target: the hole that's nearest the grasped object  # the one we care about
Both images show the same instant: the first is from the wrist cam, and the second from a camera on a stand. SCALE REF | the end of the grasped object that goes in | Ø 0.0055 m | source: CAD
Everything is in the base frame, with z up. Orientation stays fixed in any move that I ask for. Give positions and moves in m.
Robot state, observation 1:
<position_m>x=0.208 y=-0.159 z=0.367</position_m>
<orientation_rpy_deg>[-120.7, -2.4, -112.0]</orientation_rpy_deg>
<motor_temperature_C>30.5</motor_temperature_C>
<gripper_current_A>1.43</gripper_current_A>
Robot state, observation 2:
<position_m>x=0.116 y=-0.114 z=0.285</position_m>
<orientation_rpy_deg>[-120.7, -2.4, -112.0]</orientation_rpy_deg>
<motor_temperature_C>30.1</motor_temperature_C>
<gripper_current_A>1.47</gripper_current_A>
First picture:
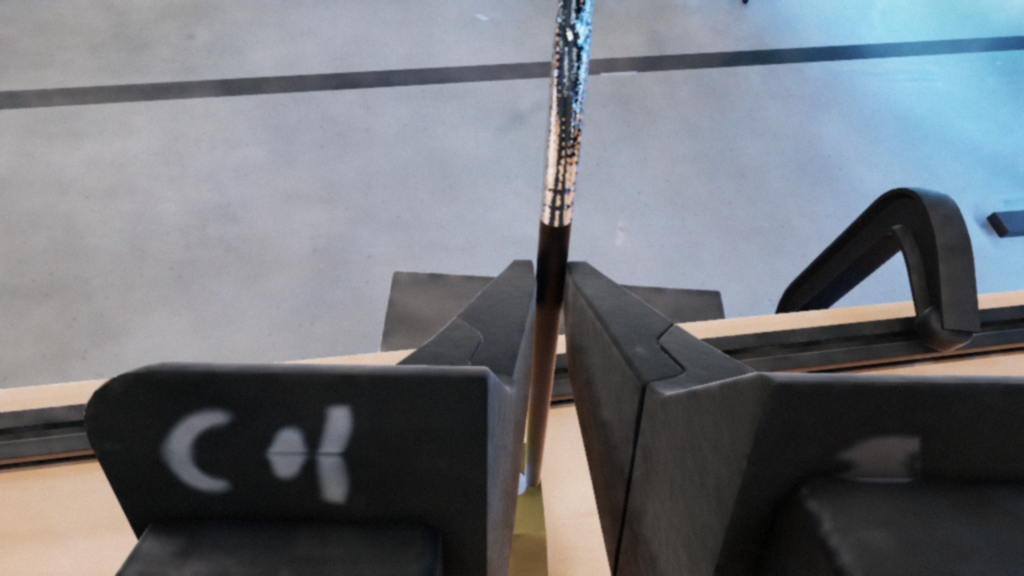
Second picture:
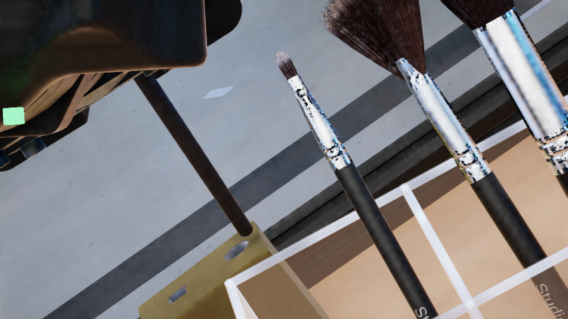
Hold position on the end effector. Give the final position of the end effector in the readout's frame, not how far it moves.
x=0.116 y=-0.114 z=0.285
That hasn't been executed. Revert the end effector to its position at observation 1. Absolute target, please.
x=0.208 y=-0.159 z=0.367
